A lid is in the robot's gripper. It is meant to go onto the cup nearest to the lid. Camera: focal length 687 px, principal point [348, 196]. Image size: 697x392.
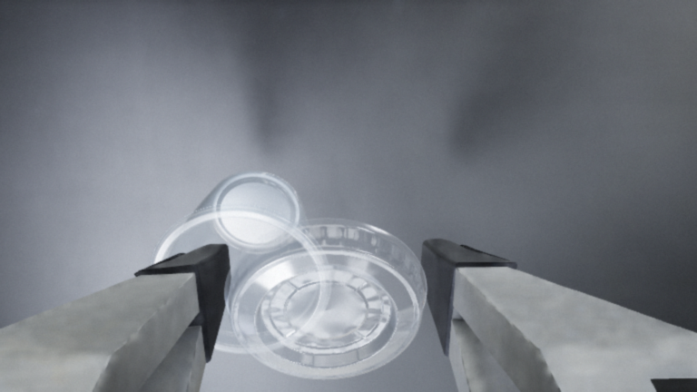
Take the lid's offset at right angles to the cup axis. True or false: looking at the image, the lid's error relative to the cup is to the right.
True
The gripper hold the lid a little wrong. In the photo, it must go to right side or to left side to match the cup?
Left side
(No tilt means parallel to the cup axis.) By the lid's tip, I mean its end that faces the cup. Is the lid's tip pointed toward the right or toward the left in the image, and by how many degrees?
Toward the left, 3°
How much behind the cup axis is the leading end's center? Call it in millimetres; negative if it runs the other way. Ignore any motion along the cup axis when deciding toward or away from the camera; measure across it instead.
-2.9
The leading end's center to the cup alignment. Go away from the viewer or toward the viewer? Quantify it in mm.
2.9 mm away
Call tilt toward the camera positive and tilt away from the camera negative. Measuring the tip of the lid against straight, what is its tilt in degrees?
+8°
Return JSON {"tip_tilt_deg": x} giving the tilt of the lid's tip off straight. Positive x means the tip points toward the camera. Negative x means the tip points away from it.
{"tip_tilt_deg": 8}
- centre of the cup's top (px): [240, 286]
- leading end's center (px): [326, 296]
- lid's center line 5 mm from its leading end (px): [326, 312]
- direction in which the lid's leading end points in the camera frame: [-0.04, -0.61, 0.79]
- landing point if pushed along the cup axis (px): [326, 285]
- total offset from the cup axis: 20.5 mm
